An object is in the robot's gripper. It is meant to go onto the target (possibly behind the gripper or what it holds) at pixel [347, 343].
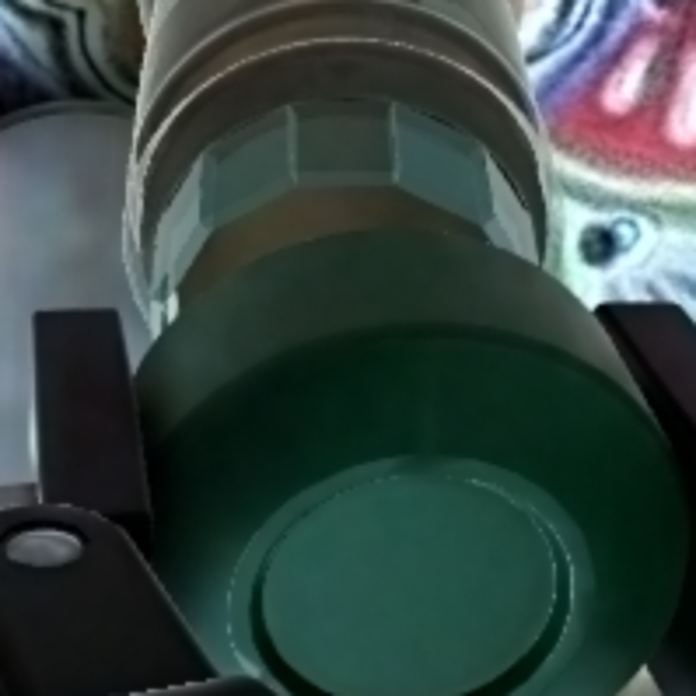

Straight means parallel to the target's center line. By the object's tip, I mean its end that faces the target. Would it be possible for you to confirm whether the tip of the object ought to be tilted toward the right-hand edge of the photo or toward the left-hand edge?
It ought to be tilted toward the right-hand edge.
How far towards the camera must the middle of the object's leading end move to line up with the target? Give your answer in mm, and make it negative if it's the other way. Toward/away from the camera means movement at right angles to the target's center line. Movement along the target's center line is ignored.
-4
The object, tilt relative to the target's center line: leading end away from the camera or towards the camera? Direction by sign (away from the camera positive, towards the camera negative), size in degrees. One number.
+1
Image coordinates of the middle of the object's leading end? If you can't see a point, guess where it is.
(370, 452)
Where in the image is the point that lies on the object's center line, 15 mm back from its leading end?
(402, 573)
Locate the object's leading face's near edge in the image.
(356, 227)
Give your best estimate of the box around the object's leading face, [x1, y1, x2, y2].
[112, 225, 631, 653]
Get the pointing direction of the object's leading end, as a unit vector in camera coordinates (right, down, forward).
[0.00, -0.48, 0.88]
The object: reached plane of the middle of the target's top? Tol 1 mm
no
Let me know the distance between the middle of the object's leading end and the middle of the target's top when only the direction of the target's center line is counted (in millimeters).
21 mm
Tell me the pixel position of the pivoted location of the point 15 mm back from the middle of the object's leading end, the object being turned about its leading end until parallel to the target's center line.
(379, 578)
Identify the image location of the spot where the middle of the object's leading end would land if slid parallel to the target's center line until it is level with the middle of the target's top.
(360, 303)
